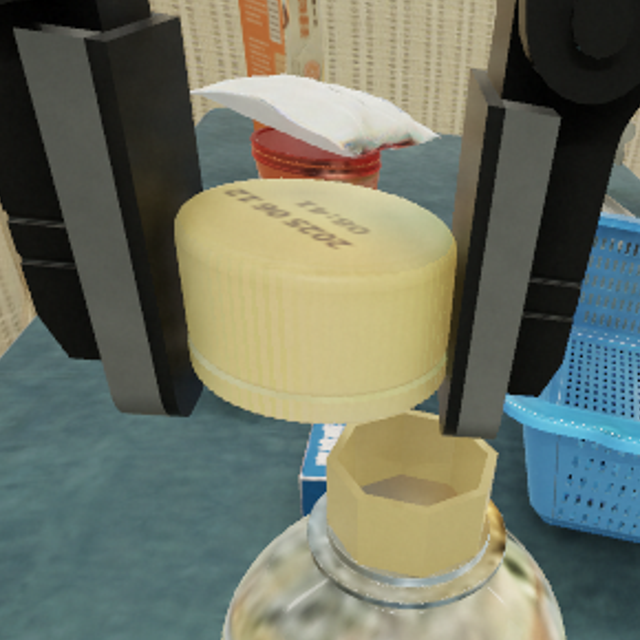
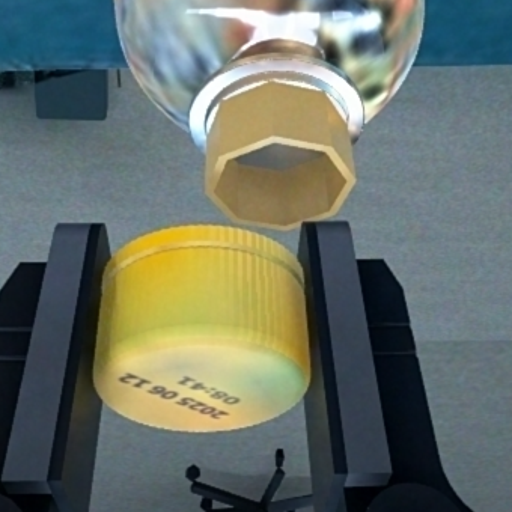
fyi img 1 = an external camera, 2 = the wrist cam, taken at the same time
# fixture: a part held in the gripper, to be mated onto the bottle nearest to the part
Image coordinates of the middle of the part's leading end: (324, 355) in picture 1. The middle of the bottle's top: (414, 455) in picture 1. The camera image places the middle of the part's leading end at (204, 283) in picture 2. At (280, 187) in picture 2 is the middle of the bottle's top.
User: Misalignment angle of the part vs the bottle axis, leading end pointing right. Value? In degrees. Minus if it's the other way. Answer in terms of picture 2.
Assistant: -0.7

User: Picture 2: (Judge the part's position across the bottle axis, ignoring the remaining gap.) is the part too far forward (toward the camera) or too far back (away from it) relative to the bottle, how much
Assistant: too far back, 1.9 mm

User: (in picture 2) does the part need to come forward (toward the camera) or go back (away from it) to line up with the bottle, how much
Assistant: forward, 1.9 mm
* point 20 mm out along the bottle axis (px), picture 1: (424, 332)
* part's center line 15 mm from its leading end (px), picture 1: (322, 234)
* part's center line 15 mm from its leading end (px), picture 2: (202, 378)
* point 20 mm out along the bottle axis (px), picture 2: (286, 293)
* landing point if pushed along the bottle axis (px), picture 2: (207, 195)
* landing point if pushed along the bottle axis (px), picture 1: (328, 461)

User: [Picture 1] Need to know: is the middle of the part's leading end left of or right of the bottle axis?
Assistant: left
